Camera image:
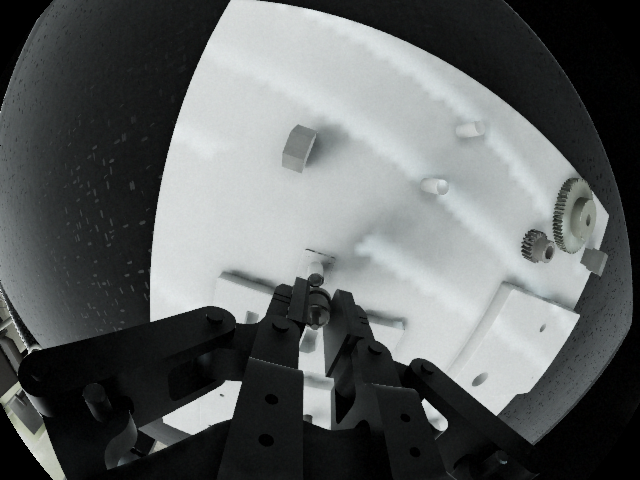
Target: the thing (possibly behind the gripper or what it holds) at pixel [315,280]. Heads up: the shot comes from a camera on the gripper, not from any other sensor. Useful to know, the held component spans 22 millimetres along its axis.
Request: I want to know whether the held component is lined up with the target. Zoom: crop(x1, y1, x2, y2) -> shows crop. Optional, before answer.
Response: crop(280, 260, 380, 360)
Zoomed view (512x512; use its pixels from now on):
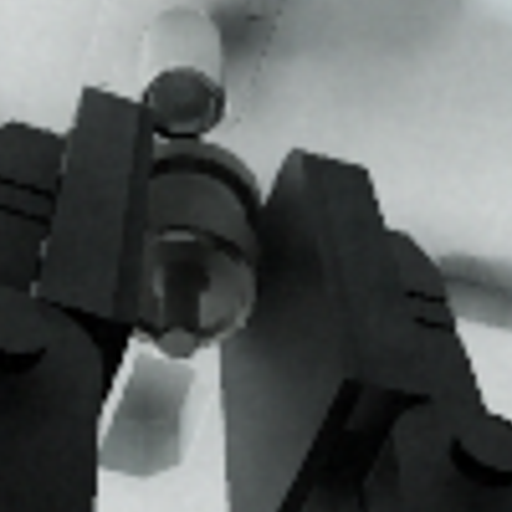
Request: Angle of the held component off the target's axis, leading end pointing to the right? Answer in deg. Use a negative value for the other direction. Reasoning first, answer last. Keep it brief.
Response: Leading end at [185, 201]
20 mm back along its center line: [178, 328]
If it were straight, that would be at [187, 319]
The difference has a component of 8.4 px to the left
At about 12.12 px/mm, that's 8.4 / 12.12 = 0.7 mm
Its back end leans asin(0.7 / 20) = 2° that way, so its leading end points to the right
Answer: 2
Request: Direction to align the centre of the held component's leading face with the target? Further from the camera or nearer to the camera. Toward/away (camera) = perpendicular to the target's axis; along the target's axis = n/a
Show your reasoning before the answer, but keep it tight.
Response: Leading end at [185, 201], target at [181, 104]
Gap along the axis ≈ 2.3 mm
Pushed straight on, it lands at [185, 190]
Its miss has a component of 86.2 px further from the camera
Scale that way ≈ 9.18 px/mm
Offset = 86.2 / 9.18 = 9.4 mm
Answer: nearer
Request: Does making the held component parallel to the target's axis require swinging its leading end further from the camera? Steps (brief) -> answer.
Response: If it were straight, the held component would be seen about 29° from end-on
It's seen about 32° from end-on
Its back end leans 32 - 29 = 3° further from the camera, so its leading end points nearer to the camera
Answer: yes
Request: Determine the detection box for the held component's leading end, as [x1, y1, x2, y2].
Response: [108, 135, 262, 264]
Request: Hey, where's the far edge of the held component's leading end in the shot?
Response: [186, 264]
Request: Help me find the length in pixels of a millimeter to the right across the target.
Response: 10.5
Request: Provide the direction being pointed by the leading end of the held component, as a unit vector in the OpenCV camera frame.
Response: [0.01, -0.32, 0.95]
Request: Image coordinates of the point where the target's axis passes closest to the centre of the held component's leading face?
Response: [182, 114]
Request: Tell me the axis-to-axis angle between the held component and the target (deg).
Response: 3°
